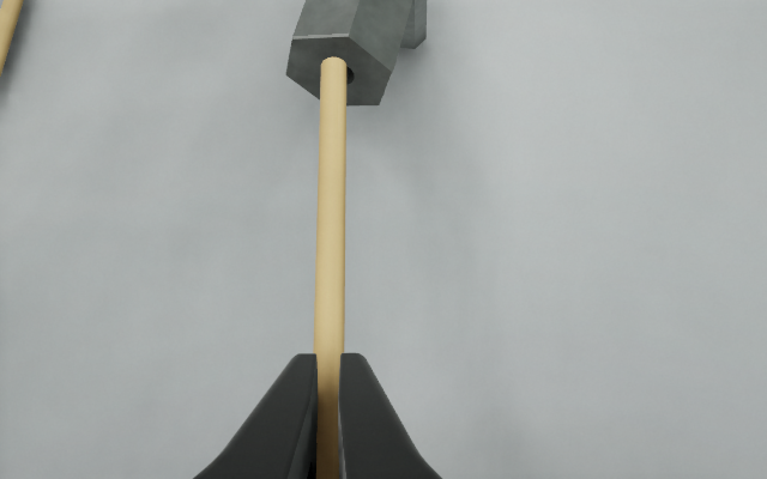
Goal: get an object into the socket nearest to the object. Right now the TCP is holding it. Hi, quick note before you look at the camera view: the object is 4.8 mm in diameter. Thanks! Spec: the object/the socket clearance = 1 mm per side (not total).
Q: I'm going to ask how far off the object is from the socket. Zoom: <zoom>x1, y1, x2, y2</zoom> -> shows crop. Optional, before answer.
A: <zoom>170, 0, 430, 260</zoom>
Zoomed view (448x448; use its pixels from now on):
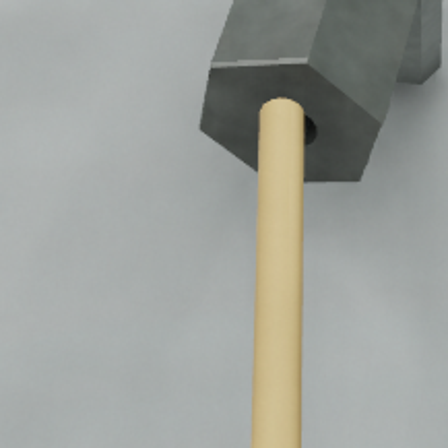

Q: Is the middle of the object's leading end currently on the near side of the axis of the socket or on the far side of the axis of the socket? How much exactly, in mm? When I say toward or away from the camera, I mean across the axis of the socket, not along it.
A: near side, 9 mm

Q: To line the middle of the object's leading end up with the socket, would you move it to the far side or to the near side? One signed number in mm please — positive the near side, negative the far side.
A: -9

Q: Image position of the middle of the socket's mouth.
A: (288, 126)

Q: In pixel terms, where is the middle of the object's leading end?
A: (282, 111)

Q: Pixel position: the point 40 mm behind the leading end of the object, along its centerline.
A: (276, 445)

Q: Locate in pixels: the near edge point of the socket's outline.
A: (294, 108)

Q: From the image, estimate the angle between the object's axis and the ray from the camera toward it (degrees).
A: 50 degrees

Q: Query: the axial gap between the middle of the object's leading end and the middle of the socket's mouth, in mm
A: 5 mm

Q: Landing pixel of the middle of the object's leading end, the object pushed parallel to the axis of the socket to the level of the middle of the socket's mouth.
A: (293, 75)

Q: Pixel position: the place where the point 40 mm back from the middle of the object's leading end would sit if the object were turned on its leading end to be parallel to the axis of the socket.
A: (178, 435)

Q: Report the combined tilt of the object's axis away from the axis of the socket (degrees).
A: 13 degrees
